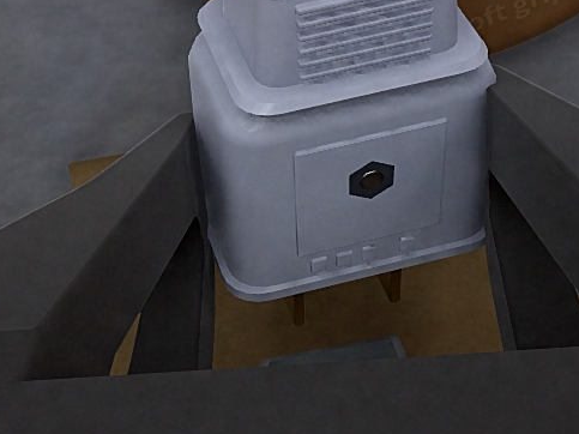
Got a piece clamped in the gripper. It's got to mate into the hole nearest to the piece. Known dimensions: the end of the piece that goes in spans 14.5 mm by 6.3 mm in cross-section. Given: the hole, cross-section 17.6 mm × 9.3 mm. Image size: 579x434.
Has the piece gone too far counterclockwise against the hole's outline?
Yes

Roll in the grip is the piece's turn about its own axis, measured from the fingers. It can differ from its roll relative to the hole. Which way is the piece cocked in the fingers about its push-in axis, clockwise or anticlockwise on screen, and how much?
anticlockwise, 16°

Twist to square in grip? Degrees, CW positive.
+16°

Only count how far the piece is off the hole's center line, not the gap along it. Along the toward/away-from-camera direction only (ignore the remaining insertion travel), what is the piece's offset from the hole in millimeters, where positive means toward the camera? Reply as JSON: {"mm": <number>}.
{"mm": -3}
